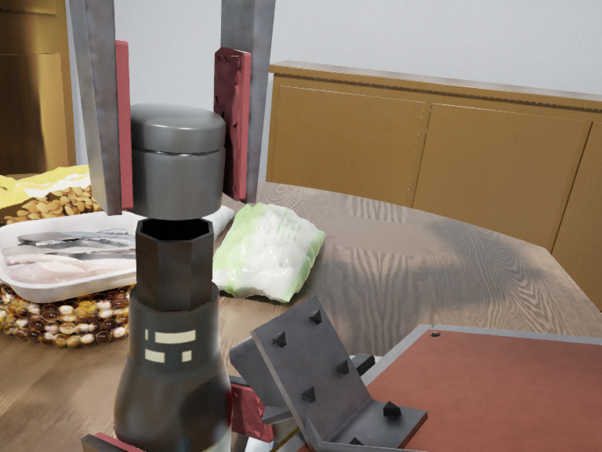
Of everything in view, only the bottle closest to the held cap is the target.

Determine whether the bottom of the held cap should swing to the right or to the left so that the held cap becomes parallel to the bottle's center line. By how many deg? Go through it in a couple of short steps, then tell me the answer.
Bottom at (171, 200)
20 mm back along its center line: (173, 136)
If it were straight, that would be at (171, 136)
The difference has a component of 2.1 px to the right
At about 3.51 px/mm, that's 2.1 / 3.51 = 0.6 mm
Its back end leans asin(0.6 / 20) = 2° that way, so its bottom points to the left
=> 2° right
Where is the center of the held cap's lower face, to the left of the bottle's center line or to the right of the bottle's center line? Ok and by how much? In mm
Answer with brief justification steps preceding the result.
Bottom at (171, 200), bottle at (175, 226)
Gap along the axis ≈ 10.0 mm
Pushed straight on, it lands at (171, 229)
Its miss has a component of 4.5 px to the left
Scale that way ≈ 3.22 px/mm
Offset = 4.5 / 3.22 = 1.4 mm
=> 1.4 mm left
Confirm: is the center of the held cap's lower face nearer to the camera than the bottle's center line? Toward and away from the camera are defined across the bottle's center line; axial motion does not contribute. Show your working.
Bottom at (171, 200), bottle at (175, 226)
Gap along the axis ≈ 10.0 mm
Pushed straight on, it lands at (171, 229)
Its miss has a component of 3.1 px nearer to the camera
Scale that way ≈ 1.18 px/mm
Offset = 3.1 / 1.18 = 2.6 mm
=> Yes
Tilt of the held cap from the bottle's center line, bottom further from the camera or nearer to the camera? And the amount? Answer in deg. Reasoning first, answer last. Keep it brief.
If it were straight, the held cap would be seen about 71° from end-on
It's seen about 69° from end-on
Its back end leans 71 - 69 = 2° nearer to the camera, so its bottom points further from the camera
=> 2° further
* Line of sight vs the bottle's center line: 68°
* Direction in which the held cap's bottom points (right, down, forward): [-0.14, 0.91, 0.39]
